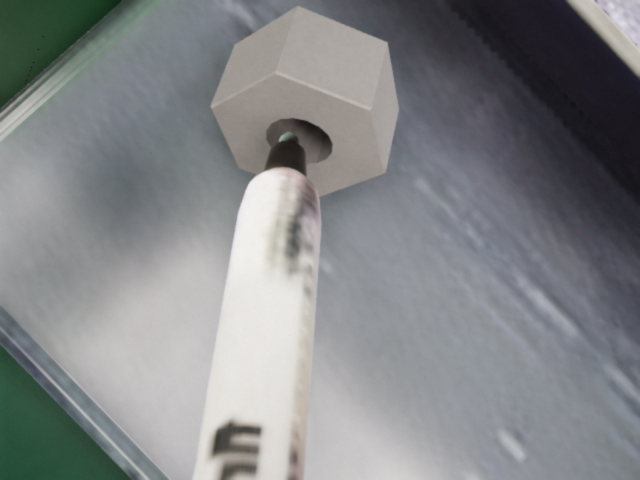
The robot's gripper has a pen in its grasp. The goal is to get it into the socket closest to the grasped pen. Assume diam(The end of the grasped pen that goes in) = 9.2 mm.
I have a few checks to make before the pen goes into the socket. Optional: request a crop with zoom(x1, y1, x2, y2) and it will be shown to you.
zoom(200, 70, 420, 290)
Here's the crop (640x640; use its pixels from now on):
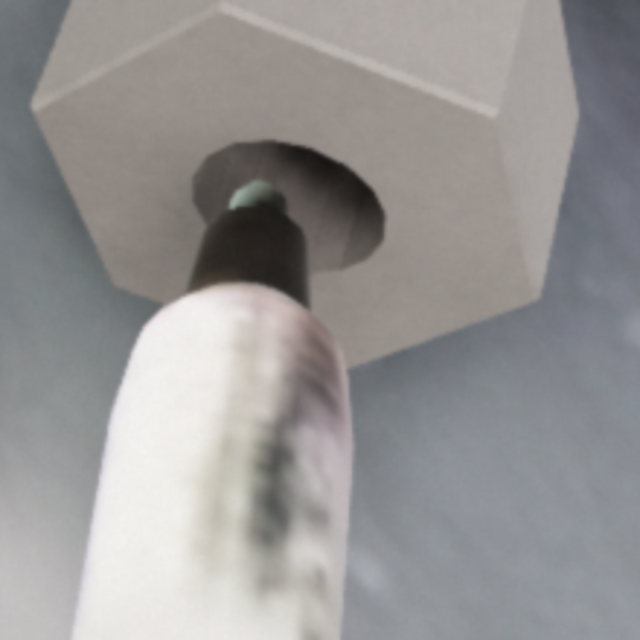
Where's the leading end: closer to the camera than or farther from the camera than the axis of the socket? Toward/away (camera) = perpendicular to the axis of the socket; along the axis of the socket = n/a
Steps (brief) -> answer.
Leading end at (261, 189), socket at (288, 209)
Gap along the axis ≈ 0.6 mm
Pushed straight in, it lands at (263, 183)
Its miss has a component of 16.9 px closer to the camera
Scale that way ≈ 8.24 px/mm
Offset = 16.9 / 8.24 = 2.1 mm
=> Closer
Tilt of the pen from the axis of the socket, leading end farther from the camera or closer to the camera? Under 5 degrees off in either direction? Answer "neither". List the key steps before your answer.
If it were straight, the pen would be seen about 52° from end-on
It's seen about 40° from end-on
Its rear end leans 52 - 40 = 12° closer to the camera, so its leading end points farther from the camera
=> Farther
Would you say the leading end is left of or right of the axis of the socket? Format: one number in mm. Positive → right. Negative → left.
-2.4
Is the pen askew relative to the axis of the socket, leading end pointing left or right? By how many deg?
7 degrees left
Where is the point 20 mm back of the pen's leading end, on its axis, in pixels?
(238, 377)
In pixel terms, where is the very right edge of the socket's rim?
(384, 239)
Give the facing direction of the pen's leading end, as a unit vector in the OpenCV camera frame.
[0.05, -0.74, 0.67]
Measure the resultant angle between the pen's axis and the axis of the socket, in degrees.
14
